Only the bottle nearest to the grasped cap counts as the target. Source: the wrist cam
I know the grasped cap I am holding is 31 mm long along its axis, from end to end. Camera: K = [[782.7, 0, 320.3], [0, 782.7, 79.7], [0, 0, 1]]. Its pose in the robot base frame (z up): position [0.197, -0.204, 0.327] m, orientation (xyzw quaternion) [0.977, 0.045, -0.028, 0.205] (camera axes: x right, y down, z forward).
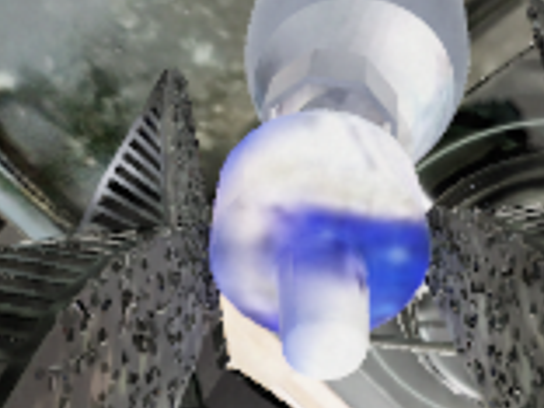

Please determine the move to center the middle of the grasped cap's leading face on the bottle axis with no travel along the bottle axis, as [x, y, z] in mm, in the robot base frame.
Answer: [0.3, 0.3, 0.0]

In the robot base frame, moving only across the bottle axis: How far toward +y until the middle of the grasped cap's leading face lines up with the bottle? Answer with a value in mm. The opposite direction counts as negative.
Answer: 0.3

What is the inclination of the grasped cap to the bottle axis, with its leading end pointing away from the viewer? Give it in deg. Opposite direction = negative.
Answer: -2

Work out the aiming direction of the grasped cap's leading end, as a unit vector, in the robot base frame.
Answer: [-0.10, 0.03, -0.99]

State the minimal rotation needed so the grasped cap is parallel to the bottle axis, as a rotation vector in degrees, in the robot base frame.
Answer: [-2, -6, 0]

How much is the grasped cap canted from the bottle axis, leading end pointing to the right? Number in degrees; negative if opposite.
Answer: -6
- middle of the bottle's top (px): (327, 140)
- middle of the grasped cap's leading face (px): (318, 196)
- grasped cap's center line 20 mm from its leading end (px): (322, 286)
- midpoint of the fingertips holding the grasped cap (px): (319, 214)
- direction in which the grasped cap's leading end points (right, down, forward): [-0.03, -0.43, 0.90]
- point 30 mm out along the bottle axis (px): (313, 244)
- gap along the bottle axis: 17.4 mm
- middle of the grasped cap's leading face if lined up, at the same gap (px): (320, 194)
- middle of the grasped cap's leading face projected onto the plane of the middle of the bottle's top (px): (325, 141)
